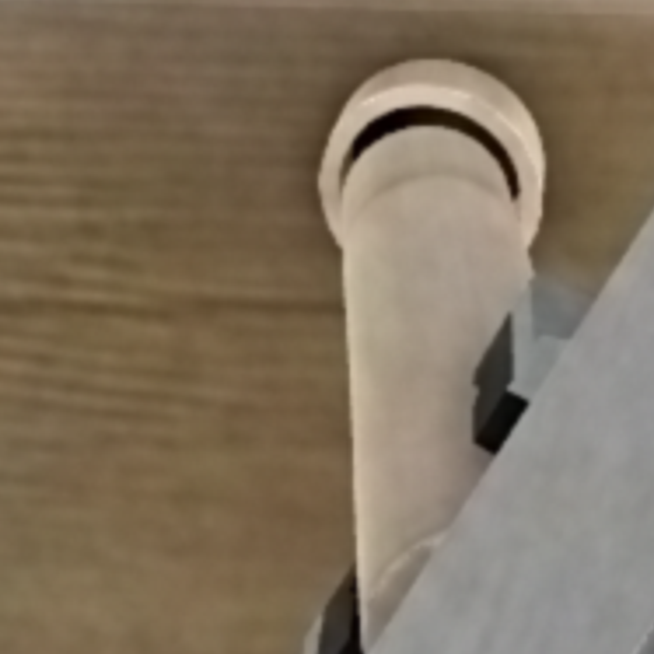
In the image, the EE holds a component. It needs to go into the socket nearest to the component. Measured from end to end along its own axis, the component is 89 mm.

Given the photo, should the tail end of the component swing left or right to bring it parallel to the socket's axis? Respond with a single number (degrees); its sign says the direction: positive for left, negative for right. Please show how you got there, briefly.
Leading end at (425, 201)
50 mm back along its center line: (455, 394)
If it were straight, that would be at (383, 363)
The difference has a component of 78.0 px right
At about 7.36 px/mm, that's 78.0 / 7.36 = 10.6 mm
Its tail end leans asin(10.6 / 50) = 12° that way, so its leading end points left
Answer: 12
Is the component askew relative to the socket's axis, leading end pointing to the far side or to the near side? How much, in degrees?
2 deg to the near side
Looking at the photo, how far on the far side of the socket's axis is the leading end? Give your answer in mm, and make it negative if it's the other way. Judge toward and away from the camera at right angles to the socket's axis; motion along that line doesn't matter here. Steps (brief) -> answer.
Leading end at (425, 201), socket at (429, 192)
Gap along the axis ≈ 7.5 mm
Pushed straight in, it lands at (430, 182)
Its miss has a component of 9.9 px to the near side
Scale that way ≈ 5.18 px/mm
Offset = 9.9 / 5.18 = 1.9 mm
Answer: -1.9
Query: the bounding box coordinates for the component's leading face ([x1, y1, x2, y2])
[341, 124, 508, 276]
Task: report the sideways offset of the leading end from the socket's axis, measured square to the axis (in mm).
1.9
